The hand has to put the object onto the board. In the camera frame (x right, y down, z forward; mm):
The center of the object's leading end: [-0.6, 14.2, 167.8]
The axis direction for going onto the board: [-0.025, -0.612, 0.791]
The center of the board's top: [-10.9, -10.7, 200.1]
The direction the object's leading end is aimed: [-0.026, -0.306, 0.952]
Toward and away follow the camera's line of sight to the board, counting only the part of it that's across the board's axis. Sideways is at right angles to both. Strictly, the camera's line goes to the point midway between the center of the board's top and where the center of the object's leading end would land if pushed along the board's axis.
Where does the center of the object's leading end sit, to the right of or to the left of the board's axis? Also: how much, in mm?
Right, 9 mm

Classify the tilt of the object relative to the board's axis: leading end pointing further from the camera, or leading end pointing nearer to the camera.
Further

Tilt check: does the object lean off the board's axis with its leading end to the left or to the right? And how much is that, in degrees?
0 degrees

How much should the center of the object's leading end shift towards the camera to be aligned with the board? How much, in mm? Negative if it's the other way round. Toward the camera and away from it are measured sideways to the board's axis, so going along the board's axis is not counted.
0
